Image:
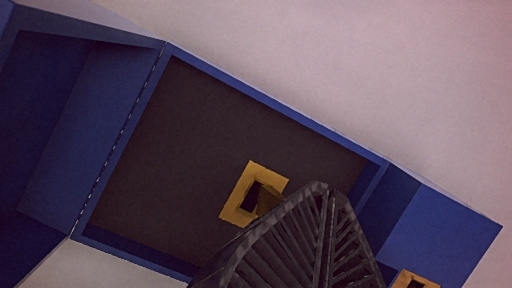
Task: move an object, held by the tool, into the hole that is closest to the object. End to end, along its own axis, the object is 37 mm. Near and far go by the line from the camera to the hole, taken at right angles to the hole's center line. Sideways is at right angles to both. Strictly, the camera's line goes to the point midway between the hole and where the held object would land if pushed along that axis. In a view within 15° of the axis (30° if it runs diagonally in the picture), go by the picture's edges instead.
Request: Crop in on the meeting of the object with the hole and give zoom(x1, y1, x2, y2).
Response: zoom(220, 150, 320, 250)
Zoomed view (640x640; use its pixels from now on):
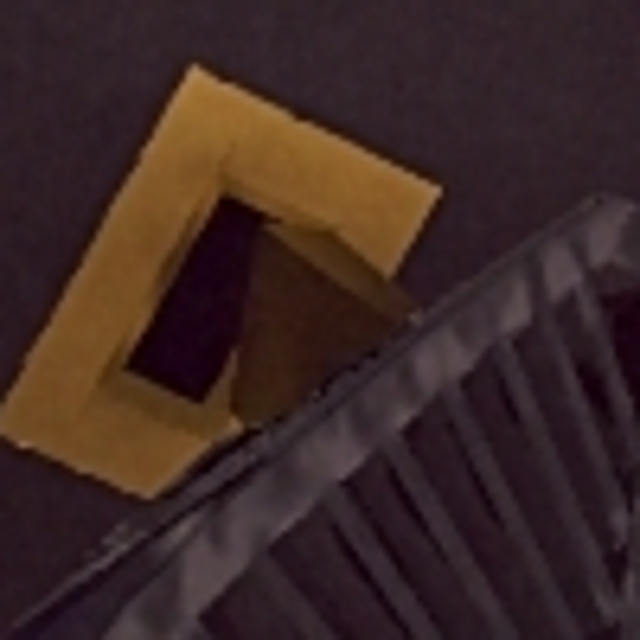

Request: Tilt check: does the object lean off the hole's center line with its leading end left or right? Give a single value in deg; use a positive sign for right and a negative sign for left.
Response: -7

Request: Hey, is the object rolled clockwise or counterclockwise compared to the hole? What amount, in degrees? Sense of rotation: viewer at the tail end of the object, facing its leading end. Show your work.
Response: Across its leading end, its midline runs from x=263, y=412 to x=294, y=225
Matched to the hole, that would run from x=235, y=405 to x=322, y=233
So it's rolled about 18° counterclockwise
=> counterclockwise, 18°

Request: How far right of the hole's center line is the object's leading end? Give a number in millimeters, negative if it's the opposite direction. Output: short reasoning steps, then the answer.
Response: Leading end at x=278, y=319, hole at x=216, y=309
Gap along the axis ≈ 4.9 mm
Pushed straight in, it lands at x=263, y=288
Its miss has a component of 52.2 px right
Scale that way ≈ 16.48 px/mm
Offset = 52.2 / 16.48 = 3.2 mm
=> 3.2

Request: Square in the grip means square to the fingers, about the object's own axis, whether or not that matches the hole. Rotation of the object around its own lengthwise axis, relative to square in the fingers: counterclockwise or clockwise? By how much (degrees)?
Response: counterclockwise, 18°

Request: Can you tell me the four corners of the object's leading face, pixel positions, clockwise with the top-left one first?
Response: x=258, y=221, x=329, y=229, x=298, y=416, x=227, y=409

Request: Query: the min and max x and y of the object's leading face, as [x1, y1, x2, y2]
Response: [227, 221, 329, 416]

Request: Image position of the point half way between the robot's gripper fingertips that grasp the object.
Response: x=556, y=341

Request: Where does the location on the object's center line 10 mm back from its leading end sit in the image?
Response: x=326, y=364

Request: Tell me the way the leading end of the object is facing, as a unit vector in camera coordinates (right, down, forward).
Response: [-0.25, -0.13, 0.96]

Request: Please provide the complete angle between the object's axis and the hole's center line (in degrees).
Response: 9°
